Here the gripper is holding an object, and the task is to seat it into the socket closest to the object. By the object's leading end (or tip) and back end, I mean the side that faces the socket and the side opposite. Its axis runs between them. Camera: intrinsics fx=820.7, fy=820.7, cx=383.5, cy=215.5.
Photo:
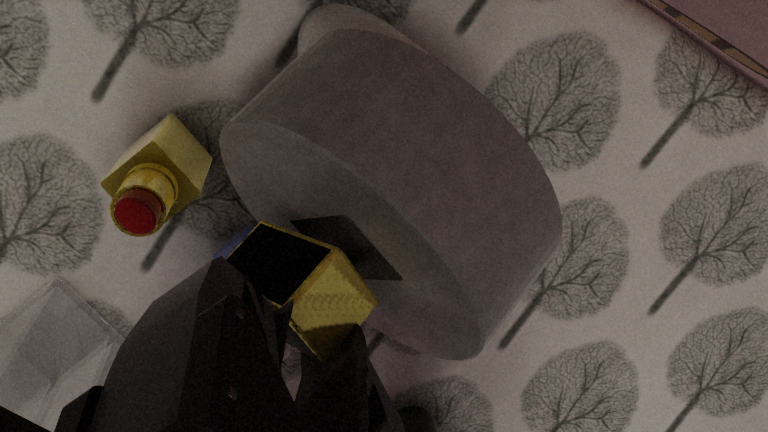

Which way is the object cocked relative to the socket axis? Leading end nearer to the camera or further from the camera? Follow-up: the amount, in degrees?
1.4 degrees nearer
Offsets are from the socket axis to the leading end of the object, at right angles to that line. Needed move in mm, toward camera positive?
3 mm
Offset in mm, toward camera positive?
-3 mm
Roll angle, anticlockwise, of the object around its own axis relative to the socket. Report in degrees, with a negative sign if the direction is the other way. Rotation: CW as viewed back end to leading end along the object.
-19.1
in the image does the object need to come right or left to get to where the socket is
right
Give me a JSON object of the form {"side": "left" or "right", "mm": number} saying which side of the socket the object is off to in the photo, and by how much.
{"side": "left", "mm": 3}
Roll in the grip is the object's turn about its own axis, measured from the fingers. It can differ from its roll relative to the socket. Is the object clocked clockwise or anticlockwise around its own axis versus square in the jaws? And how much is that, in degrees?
9.5 degrees clockwise
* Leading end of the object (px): (320, 258)
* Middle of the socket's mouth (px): (343, 249)
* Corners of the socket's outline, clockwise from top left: (289, 220), (345, 214), (405, 280), (342, 278)
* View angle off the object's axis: 74.4 degrees
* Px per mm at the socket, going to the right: 3.9
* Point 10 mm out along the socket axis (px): (319, 277)
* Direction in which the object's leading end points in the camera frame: [0.61, -0.71, 0.35]
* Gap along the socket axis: 5 mm
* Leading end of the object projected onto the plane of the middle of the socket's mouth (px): (333, 244)
